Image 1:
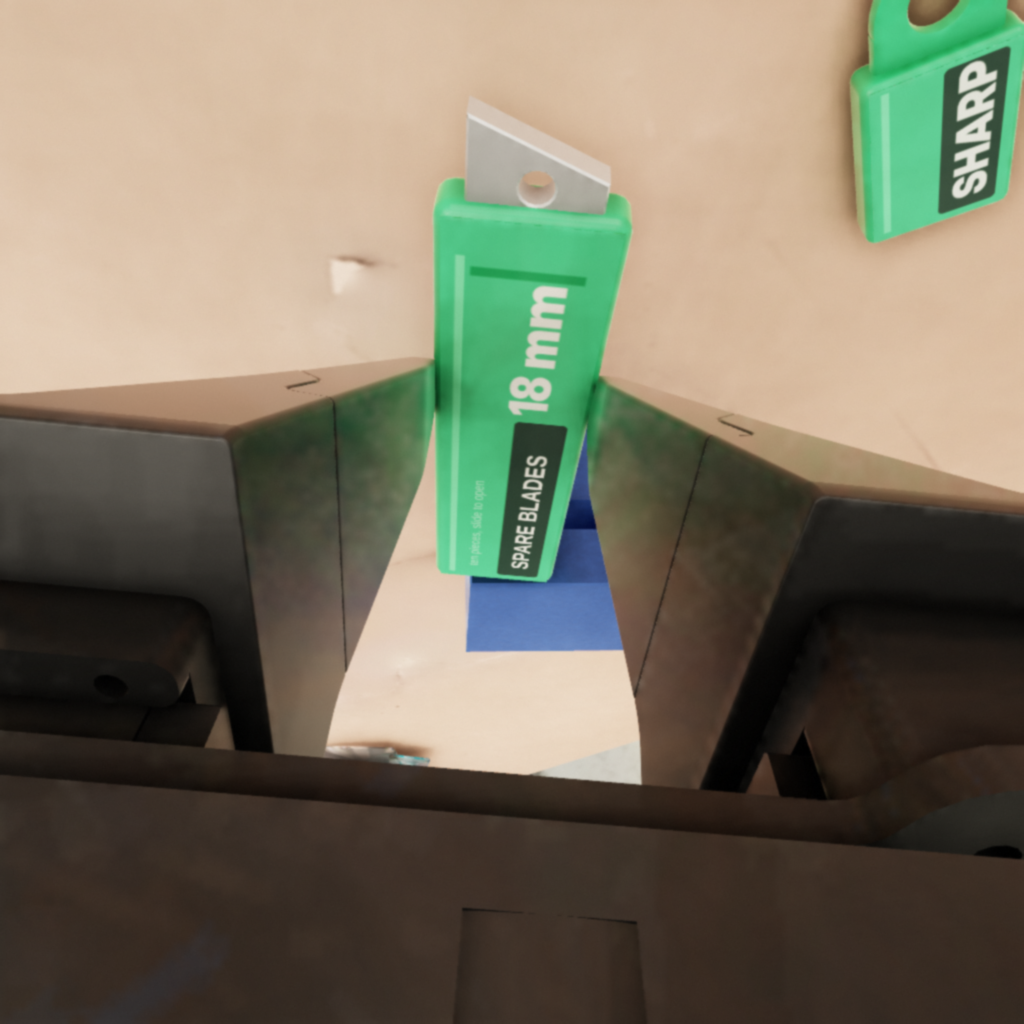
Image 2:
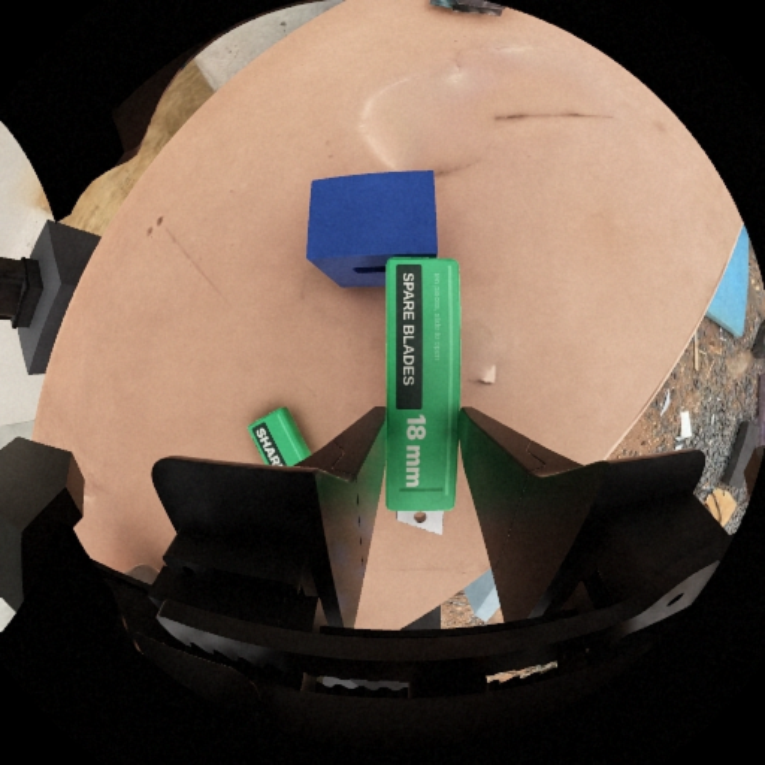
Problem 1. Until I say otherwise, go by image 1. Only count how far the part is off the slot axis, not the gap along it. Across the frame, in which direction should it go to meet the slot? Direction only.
right
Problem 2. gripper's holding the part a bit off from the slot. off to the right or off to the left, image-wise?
to the left
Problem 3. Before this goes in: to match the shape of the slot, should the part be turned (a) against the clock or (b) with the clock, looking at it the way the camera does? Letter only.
a
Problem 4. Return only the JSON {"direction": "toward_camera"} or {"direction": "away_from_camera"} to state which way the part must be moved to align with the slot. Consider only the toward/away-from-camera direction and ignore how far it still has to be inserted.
{"direction": "away_from_camera"}
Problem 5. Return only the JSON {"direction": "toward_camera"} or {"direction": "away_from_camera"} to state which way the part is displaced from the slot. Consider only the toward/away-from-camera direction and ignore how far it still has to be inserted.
{"direction": "toward_camera"}
